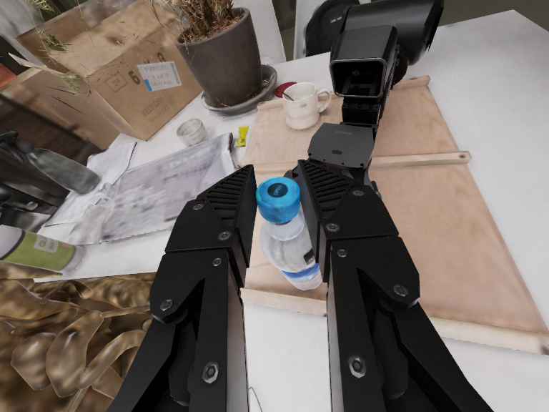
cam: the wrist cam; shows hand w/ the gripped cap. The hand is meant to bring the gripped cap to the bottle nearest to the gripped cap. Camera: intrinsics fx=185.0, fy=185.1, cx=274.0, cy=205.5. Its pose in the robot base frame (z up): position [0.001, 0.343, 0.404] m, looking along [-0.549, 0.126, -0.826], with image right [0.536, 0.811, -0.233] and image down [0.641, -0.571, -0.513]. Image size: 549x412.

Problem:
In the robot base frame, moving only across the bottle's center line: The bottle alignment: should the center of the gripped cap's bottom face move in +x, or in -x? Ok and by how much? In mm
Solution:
+x, 0.3 mm
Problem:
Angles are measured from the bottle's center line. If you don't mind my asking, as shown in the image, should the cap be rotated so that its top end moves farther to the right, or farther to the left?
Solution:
Its top end should move 11° farther to the left.
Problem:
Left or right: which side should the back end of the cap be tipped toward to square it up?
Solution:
Left
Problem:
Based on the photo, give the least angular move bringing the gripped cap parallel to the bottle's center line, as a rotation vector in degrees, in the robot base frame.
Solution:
[12, 3, 0]
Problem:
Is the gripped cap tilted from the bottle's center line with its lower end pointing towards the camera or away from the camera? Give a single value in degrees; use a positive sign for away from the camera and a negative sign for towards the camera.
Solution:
-6
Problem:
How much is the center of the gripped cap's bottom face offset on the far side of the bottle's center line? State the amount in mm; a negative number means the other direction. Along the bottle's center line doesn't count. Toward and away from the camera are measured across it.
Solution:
+0.5
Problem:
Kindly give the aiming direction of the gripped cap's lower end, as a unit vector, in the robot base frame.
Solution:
[0.05, -0.20, -0.98]
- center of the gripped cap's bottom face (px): [279, 206]
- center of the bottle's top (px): [280, 212]
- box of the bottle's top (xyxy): [265, 199, 296, 227]
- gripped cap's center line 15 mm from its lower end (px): [277, 192]
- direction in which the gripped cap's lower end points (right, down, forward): [0.09, 0.65, 0.76]
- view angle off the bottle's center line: 32°
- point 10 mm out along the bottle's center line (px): [278, 206]
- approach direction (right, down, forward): [0.23, 0.51, 0.83]
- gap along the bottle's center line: 8.4 mm
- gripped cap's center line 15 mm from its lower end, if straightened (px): [274, 195]
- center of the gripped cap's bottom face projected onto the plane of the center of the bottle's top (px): [281, 211]
